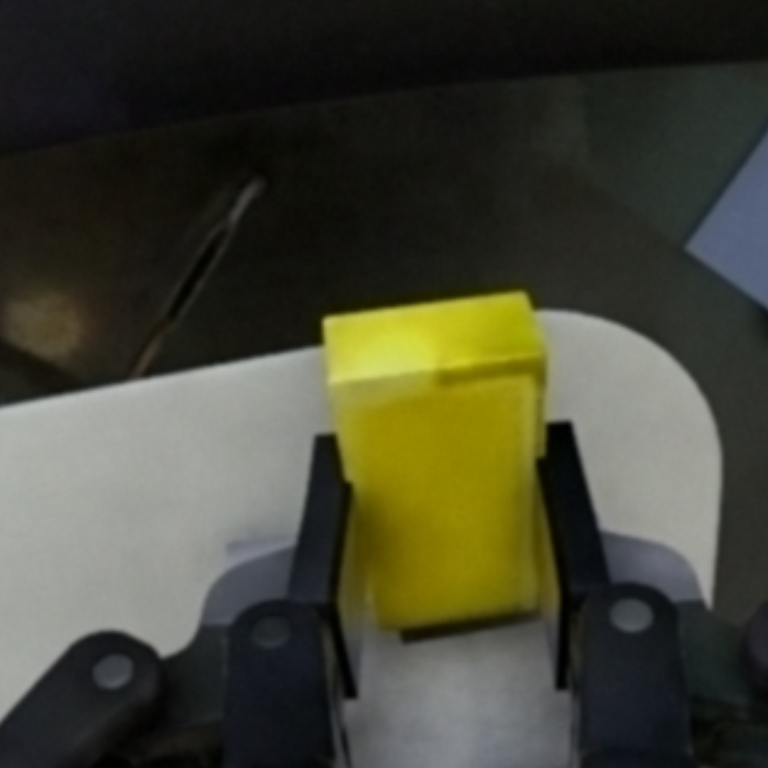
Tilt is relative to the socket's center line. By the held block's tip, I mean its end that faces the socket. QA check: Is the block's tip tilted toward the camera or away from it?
The tip is tilted 15° away from the camera.
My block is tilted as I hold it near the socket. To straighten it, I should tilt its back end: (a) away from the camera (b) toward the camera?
a
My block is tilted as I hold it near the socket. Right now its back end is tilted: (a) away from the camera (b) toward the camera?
b
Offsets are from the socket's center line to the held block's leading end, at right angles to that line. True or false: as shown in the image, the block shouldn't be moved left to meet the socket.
True
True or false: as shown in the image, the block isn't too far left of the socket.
False
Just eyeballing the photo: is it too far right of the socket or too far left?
It's too far left.
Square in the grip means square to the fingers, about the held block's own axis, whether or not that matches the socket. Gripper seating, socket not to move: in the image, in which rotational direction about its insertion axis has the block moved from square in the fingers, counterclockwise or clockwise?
Counterclockwise
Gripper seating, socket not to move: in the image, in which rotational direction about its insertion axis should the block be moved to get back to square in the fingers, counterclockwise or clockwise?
Clockwise
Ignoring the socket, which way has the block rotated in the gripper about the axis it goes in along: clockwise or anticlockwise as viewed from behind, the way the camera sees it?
anticlockwise
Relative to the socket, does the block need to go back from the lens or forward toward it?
Back from the lens, 1.6 mm.
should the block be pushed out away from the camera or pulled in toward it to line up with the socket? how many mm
pushed out away from the camera, 1.6 mm
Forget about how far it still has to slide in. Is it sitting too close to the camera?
Yes
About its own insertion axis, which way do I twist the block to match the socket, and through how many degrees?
Counterclockwise, through 4 degrees.
